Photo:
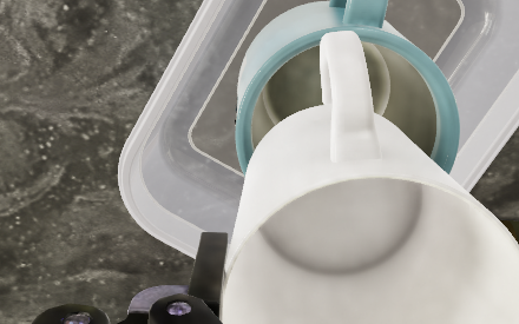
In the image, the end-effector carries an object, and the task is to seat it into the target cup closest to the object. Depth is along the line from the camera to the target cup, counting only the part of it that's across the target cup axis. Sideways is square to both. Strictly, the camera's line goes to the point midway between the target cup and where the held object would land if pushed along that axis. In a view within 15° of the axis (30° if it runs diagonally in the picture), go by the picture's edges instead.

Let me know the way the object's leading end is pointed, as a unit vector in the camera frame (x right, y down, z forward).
[0.07, -0.20, 0.98]

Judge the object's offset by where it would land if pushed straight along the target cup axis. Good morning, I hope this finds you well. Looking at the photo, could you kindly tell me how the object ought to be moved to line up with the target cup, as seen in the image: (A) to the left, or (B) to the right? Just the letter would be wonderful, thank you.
B

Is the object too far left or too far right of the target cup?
left

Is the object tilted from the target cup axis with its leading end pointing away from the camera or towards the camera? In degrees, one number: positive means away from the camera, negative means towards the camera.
+2

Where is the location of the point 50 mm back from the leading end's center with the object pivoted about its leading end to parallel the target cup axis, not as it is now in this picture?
(353, 262)

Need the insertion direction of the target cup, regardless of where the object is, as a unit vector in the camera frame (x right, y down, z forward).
[0.06, -0.24, 0.97]

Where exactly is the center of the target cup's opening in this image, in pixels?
(346, 137)

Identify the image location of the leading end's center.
(333, 190)

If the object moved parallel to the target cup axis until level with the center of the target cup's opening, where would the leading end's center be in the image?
(331, 185)

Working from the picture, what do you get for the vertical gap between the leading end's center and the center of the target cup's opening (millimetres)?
5.0 mm

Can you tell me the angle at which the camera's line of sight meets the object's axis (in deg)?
22 degrees

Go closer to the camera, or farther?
Closer.

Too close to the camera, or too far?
Too far.

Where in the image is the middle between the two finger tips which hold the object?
(354, 260)
